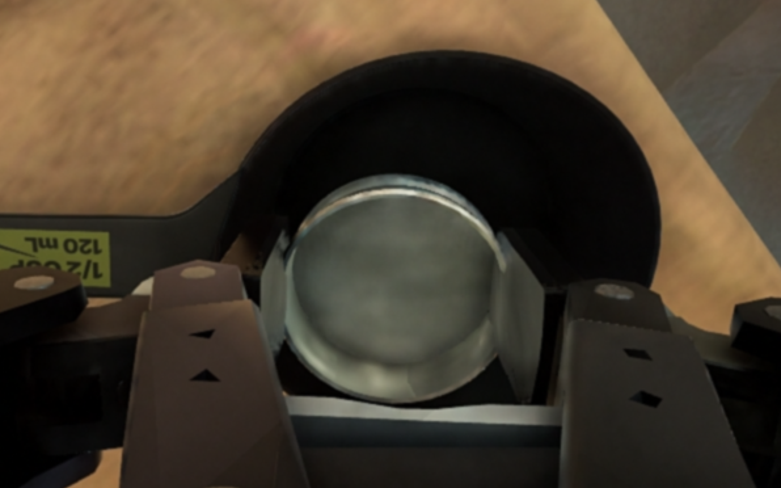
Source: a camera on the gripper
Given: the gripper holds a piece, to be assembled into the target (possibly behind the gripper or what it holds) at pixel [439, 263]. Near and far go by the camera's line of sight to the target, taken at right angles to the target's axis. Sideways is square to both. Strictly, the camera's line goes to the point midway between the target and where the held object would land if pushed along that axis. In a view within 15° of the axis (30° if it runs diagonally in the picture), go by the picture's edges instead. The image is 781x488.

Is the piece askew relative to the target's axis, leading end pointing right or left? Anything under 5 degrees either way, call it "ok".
Right
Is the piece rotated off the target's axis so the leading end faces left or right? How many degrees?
Right, 11 degrees
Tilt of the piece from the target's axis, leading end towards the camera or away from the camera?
Towards
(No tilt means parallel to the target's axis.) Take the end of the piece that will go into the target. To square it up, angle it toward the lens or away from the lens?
Away from the lens
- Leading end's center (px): (394, 274)
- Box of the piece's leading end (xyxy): [289, 172, 500, 363]
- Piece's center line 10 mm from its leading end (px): (394, 298)
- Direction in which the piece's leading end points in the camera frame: [0.06, -0.46, 0.89]
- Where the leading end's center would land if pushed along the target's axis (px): (391, 268)
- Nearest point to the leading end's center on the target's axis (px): (443, 269)
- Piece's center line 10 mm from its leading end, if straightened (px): (401, 291)
